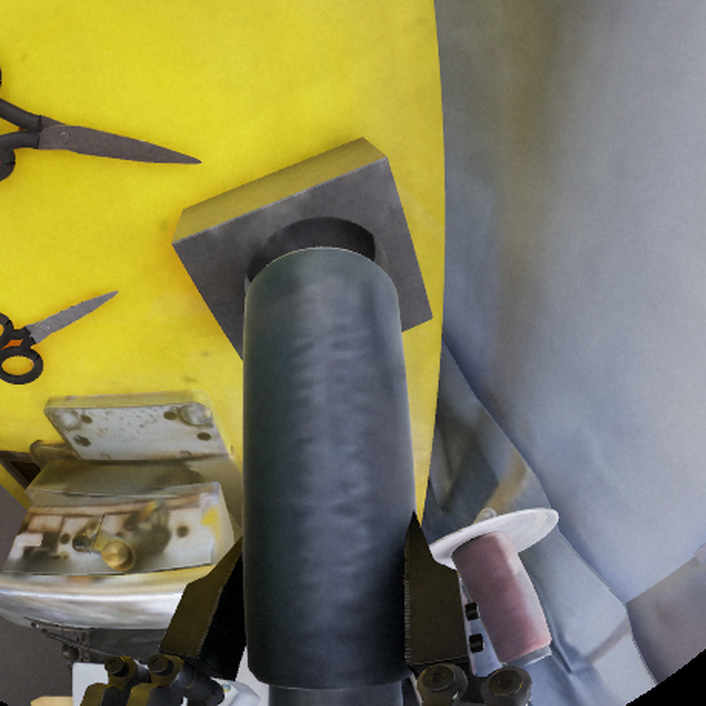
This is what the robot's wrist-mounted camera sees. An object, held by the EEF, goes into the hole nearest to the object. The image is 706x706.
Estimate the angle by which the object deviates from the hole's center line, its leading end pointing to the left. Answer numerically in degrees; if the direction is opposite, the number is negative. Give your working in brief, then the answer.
Leading end at (321, 302)
50 mm back along its center line: (324, 387)
If it were straight, that would be at (343, 372)
The difference has a component of 22.9 px to the left
At about 2.52 px/mm, that's 22.9 / 2.52 = 9.1 mm
Its back end leans asin(9.1 / 50) = 10° that way, so its leading end points to the right
Answer: -10

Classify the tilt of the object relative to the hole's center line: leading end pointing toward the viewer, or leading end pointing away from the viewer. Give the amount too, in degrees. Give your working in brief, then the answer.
Leading end at (321, 302)
50 mm back along its center line: (324, 387)
If it were straight, that would be at (343, 372)
The difference has a component of 10.4 px away from the viewer
At about 1.67 px/mm, that's 10.4 / 1.67 = 6.2 mm
Its back end leans asin(6.2 / 50) = 7° that way, so its leading end points toward the viewer
Answer: toward, 7°
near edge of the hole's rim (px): (299, 220)
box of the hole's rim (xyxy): [245, 217, 389, 341]
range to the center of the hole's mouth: 22.1 cm
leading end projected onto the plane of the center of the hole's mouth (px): (316, 285)
